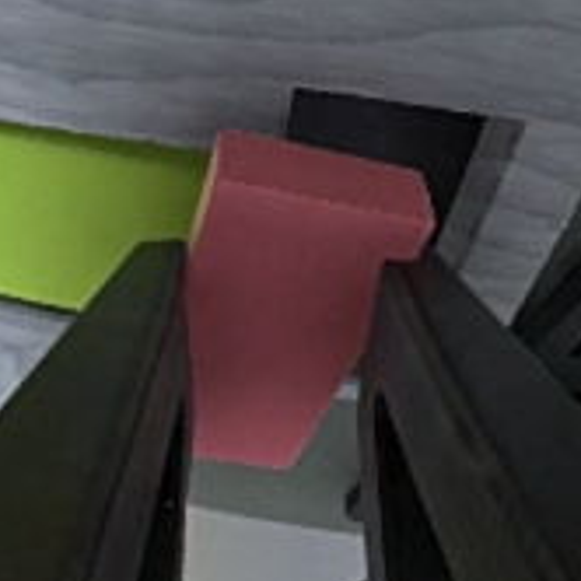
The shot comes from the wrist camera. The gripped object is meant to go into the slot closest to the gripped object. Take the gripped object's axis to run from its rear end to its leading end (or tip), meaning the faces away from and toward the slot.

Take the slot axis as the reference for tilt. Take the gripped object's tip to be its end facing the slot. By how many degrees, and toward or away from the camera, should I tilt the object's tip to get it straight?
4 degrees, toward the camera.

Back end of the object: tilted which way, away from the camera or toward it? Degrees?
Toward the camera, 4°

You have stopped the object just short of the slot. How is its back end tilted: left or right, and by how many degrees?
Right, 5°

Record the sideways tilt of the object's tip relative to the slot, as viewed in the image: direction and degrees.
Left, 5°

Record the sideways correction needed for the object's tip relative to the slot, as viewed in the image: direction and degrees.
Right, 5°

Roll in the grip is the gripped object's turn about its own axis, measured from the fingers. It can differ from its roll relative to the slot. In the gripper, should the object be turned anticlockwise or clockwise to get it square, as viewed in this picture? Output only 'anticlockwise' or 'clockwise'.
anticlockwise

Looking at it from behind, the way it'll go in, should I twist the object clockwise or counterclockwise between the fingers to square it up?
counterclockwise

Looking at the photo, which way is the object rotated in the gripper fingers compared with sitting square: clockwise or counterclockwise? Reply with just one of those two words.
clockwise

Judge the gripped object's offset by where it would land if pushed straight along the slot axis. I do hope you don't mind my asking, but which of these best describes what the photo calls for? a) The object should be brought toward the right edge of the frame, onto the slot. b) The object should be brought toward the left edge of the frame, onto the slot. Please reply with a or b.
a

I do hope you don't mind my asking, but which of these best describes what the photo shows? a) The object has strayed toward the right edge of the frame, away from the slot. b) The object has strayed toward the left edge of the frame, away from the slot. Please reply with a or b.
b

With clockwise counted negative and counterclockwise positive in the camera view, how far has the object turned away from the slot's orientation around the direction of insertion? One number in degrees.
-8°

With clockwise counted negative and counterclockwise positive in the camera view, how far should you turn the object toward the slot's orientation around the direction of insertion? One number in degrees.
+8°

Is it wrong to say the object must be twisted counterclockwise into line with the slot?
No
